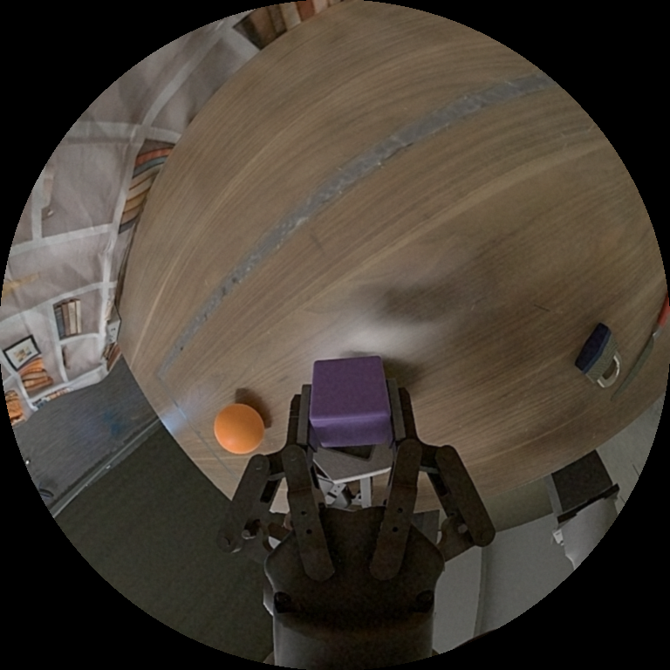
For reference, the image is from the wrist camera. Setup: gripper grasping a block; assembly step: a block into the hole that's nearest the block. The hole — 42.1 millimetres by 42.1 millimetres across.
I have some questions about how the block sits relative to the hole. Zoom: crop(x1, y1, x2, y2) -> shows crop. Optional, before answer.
crop(280, 380, 410, 510)
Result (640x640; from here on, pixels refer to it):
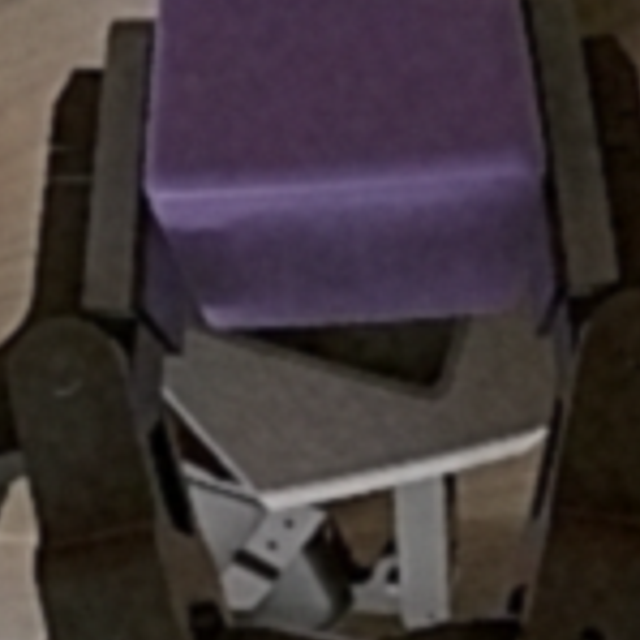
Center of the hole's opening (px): (348, 237)
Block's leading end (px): (357, 190)
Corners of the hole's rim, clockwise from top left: (268, 95), (504, 155), (437, 391), (182, 316)
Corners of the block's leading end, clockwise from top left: (215, 78), (486, 58), (519, 312), (207, 332)
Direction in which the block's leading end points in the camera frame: [0.12, 0.74, 0.66]
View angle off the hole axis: 18°
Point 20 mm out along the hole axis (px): (345, 197)
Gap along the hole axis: 30.0 mm
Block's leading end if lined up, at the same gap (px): (344, 173)
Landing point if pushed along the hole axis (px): (359, 252)
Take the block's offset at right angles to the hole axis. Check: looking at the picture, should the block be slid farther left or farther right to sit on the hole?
Farther left
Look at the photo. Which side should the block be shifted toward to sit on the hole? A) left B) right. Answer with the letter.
A
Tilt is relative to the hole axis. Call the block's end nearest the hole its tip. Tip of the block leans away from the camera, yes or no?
No
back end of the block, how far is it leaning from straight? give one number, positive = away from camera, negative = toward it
+7°
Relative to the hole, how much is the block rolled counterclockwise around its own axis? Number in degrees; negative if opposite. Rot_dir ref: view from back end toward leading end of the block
20
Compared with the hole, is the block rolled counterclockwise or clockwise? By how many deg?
Counterclockwise, 20°
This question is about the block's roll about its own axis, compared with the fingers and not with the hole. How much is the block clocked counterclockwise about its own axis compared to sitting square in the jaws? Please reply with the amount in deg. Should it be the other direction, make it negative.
1
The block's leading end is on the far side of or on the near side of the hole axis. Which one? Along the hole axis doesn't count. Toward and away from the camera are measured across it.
Near side
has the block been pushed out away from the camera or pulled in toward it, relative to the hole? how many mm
pulled in toward the camera, 2.6 mm
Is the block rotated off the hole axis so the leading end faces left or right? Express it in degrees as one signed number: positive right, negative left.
2
